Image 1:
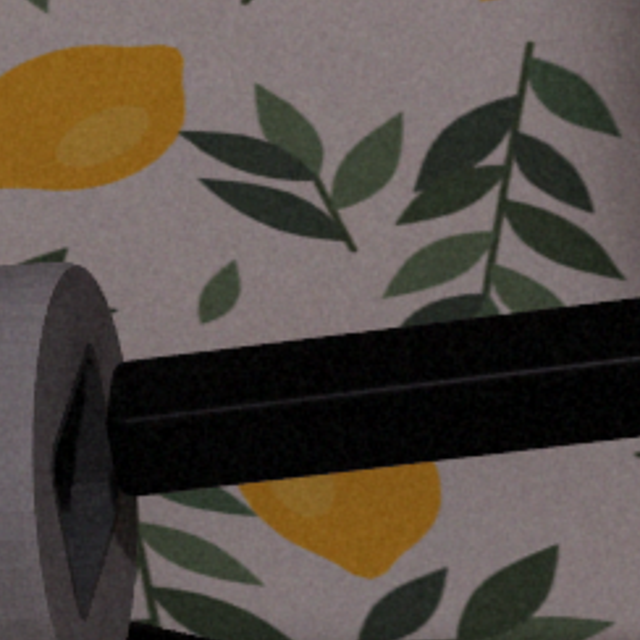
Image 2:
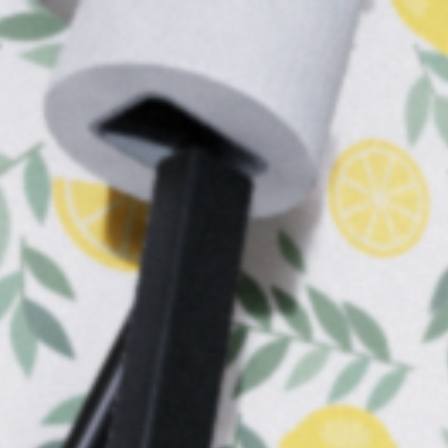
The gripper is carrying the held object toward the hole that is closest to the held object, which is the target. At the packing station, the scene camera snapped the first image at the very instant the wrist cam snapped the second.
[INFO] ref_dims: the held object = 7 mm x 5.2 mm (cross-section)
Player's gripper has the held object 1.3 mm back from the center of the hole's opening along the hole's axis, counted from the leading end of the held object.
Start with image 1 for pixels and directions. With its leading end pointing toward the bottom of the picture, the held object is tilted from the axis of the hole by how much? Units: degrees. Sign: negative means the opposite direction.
+4

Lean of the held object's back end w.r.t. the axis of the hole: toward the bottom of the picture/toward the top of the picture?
Up

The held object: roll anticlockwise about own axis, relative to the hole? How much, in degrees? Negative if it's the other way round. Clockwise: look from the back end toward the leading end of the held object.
-5
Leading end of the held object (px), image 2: (206, 166)
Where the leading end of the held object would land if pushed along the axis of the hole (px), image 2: (210, 153)

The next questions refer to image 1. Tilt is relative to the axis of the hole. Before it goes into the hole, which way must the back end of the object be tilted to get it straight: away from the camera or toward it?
The back end must be tilted 6° toward the camera.

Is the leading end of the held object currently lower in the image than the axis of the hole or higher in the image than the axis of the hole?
Higher
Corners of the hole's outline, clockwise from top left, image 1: (91, 346), (120, 496), (82, 617), (51, 464)
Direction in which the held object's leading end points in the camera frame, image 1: [-0.97, 0.11, 0.23]

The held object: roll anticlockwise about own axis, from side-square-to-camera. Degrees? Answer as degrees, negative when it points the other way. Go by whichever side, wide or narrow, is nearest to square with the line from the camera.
+27
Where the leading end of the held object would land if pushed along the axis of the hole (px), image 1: (89, 431)
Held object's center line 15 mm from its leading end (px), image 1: (398, 396)
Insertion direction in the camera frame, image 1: [-0.94, 0.03, 0.34]
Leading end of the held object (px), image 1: (114, 430)
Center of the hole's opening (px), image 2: (177, 146)
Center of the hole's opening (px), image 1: (86, 481)

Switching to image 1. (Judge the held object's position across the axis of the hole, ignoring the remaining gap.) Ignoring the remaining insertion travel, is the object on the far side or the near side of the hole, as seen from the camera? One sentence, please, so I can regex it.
It is on the far side.

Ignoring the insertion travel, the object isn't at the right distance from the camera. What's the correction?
Bring it closer to the camera.

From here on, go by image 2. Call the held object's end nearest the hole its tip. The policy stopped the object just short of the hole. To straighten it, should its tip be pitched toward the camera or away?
Its tip should be pitched away from the camera.

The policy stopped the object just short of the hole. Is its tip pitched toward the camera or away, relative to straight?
Its tip is pitched toward the camera.
